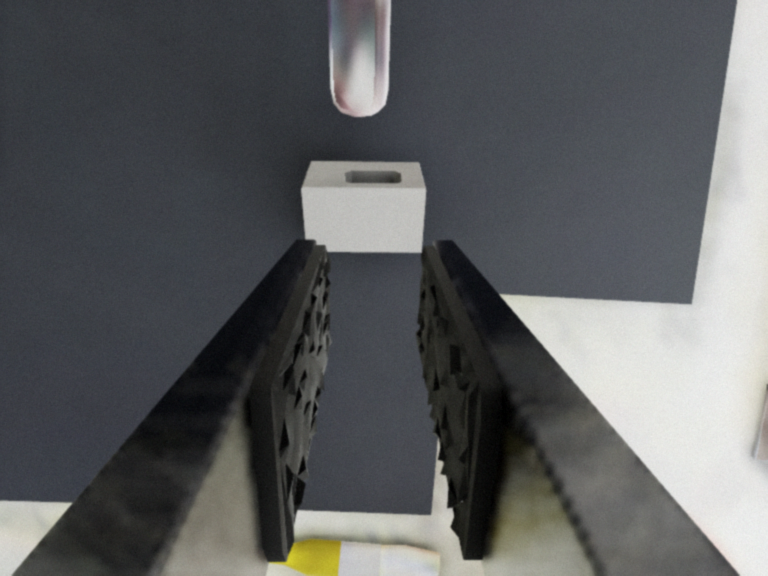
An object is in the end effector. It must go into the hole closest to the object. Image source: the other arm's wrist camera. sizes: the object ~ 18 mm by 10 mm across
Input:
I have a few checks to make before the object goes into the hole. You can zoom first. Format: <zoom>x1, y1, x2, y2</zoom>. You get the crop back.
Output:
<zoom>230, 0, 490, 260</zoom>
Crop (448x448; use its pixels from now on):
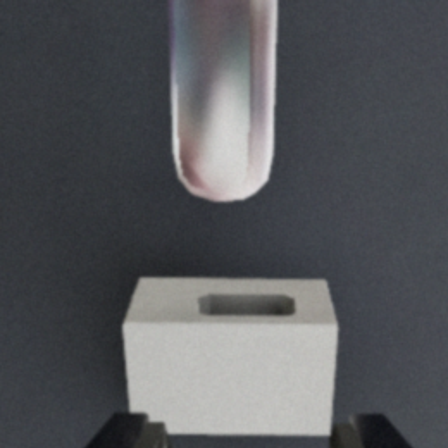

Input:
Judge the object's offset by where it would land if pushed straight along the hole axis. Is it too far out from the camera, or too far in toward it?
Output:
Too far in toward the camera, 3.2 mm.

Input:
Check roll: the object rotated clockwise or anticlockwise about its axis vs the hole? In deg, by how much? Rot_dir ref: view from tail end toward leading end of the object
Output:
20.3 deg clockwise

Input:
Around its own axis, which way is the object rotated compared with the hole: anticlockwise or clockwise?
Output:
clockwise

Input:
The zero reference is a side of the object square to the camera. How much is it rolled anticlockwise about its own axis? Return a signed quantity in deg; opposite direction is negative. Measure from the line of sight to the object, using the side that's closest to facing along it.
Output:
-21.7

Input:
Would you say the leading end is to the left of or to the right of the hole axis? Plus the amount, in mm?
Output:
4.8 mm left

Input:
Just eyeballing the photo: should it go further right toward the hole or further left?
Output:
It should go further right.
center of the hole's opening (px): (246, 304)
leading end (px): (223, 198)
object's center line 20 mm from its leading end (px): (222, 83)
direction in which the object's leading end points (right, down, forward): [-0.03, 0.84, 0.54]
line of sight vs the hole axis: 70.1 deg
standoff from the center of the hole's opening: 22.8 mm
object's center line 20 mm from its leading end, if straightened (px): (221, 84)
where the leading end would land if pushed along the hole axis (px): (224, 309)
